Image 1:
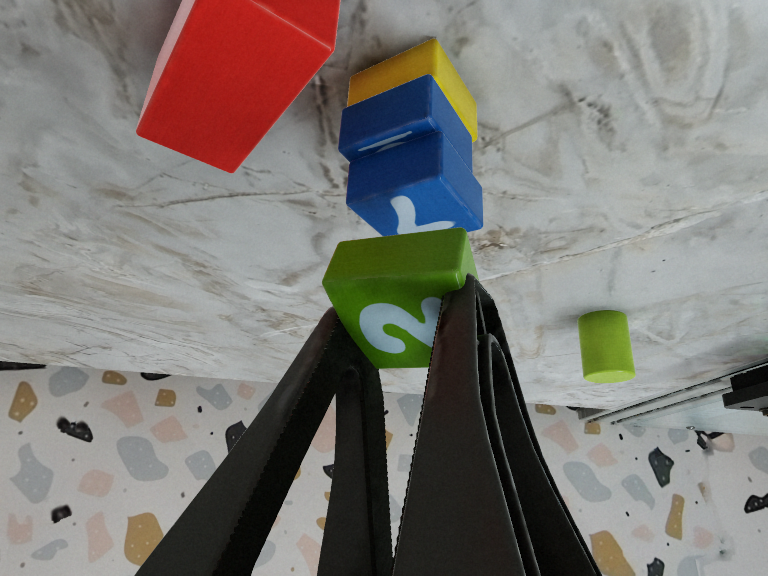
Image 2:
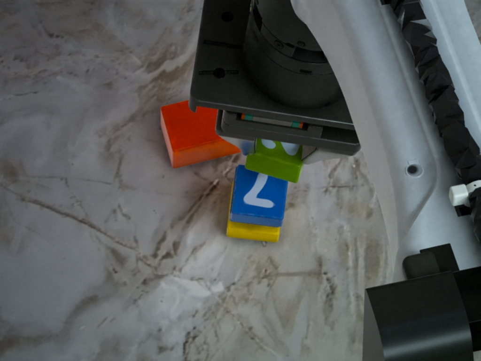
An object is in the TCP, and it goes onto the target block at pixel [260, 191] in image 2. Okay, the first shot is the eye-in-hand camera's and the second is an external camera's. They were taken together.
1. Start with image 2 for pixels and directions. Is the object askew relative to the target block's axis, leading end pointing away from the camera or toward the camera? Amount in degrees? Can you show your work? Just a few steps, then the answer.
If it were straight, the object would be seen about 20° from end-on
It's seen about 43° from end-on
Its rear end leans 43 - 20 = 23° away from the camera, so its leading end points toward the camera
So: 23 degrees toward
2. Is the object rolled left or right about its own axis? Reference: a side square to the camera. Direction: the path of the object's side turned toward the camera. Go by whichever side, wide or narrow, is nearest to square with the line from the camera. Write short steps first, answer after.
Across its leading end, its midline runs from (251, 150) to (303, 165)
Square to the camera, that would run from (250, 152) to (304, 163)
So it's rolled about 7° left
So: Left
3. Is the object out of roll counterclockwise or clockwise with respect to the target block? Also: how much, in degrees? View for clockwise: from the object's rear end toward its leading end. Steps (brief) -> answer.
Across its leading end, its midline runs from (251, 150) to (303, 165)
Matched to the target block, that would run from (250, 154) to (304, 161)
So it's rolled about 11° clockwise
So: 11 degrees clockwise
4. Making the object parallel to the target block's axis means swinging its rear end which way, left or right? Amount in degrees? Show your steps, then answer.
Leading end at (277, 158)
10 mm back along its center line: (280, 145)
If it were straight, that would be at (278, 151)
The difference has a component of 0.7 px right
At about 1.93 px/mm, that's 0.7 / 1.93 = 0.4 mm
Its rear end leans asin(0.4 / 10) = 2° that way, so its leading end points left
So: 2 degrees left
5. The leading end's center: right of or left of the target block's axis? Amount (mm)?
6.2 mm right
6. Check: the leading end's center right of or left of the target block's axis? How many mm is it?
6.2 mm right
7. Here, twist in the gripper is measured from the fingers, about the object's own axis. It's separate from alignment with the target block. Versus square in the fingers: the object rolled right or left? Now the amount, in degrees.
11 degrees left
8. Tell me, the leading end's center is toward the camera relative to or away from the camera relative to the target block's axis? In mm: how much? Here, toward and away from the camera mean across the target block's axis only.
11.1 mm away
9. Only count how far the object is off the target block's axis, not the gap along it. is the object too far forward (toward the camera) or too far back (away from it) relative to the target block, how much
too far back, 11.1 mm
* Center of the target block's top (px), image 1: (416, 218)
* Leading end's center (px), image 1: (416, 281)
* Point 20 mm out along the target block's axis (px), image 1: (414, 286)
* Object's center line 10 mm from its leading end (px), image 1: (408, 313)
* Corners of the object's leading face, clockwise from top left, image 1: (336, 239), (466, 223), (491, 321), (377, 327)
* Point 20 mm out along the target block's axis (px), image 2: (262, 179)
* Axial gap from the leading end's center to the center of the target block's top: 24.4 mm
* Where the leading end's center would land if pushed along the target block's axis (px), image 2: (275, 173)
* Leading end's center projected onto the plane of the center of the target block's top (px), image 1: (418, 191)
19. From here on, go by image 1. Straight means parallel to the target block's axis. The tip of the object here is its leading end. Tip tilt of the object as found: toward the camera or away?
As found, the tip is tilted 22° away from the camera.
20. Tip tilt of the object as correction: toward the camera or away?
As correction, the tip should be tilted 22° toward the camera.
